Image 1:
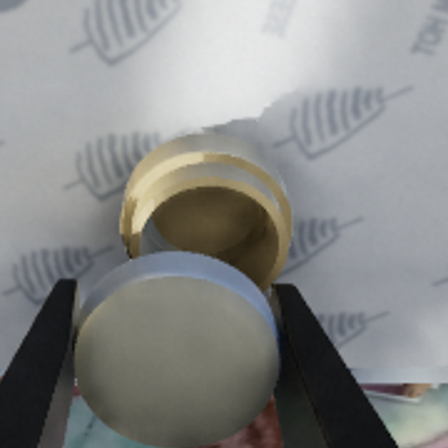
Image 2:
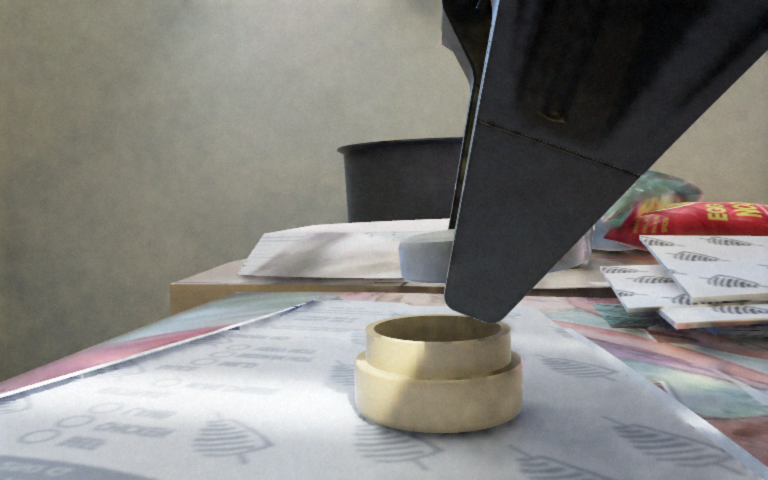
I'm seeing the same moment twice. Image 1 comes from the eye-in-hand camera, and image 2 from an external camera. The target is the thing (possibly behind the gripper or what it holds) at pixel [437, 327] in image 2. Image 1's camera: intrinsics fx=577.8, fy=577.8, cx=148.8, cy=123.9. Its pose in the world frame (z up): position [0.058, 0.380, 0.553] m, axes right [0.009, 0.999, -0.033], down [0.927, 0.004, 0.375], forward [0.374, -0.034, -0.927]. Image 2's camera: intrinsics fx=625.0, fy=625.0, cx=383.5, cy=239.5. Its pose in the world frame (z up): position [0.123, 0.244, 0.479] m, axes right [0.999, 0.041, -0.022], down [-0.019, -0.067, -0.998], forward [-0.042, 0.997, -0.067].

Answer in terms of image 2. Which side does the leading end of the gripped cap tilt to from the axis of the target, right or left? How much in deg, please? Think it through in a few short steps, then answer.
Leading end at (490, 268)
10 mm back along its center line: (486, 223)
If it were straight, that would be at (490, 222)
The difference has a component of 4.2 px left
At about 4.65 px/mm, that's 4.2 / 4.65 = 0.9 mm
Its tail end leans asin(0.9 / 10) = 5° that way, so its leading end points right
Final answer: right, 5°

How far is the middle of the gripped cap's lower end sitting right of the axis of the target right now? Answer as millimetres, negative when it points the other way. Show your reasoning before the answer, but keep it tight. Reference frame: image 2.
Leading end at (490, 268), target at (437, 327)
Gap along the axis ≈ 14.4 mm
Pushed straight on, it lands at (491, 333)
Its miss has a component of 54.1 px right
Scale that way ≈ 4.45 px/mm
Offset = 54.1 / 4.45 = 12.2 mm
Final answer: +12.2

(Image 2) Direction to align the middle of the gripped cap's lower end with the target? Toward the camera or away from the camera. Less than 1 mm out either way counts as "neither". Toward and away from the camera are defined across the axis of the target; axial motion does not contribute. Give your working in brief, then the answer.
Image 2: leading end at (490, 268), target at (437, 327)
Image 1: leading end at (175, 338), target at (208, 247)
Let g be the gap along the axis, d the offset away from image 2's camera, and s the offset to the right in image 2
s ≈ 12.2 mm
In image 2 it looks 12.7 mm out along the axis: 0.98 g + 0.2 d - 0.01 s = 12.7
In image 1 it looks -8.5 mm across the axis (right is positive): 0.98 d - 0.2 s = -8.5
Solving: g = 14.3 mm, d = -6.2 mm
Final answer: away
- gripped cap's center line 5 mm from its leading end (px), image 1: (175, 355)
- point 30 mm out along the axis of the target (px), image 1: (220, 351)
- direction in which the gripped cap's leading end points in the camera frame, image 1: [0.03, -0.29, 0.96]
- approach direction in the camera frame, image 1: [0.03, -0.37, 0.93]
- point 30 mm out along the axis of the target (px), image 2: (435, 198)
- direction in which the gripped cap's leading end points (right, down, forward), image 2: [0.11, 0.99, 0.05]
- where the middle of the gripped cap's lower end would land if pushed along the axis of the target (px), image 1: (174, 291)
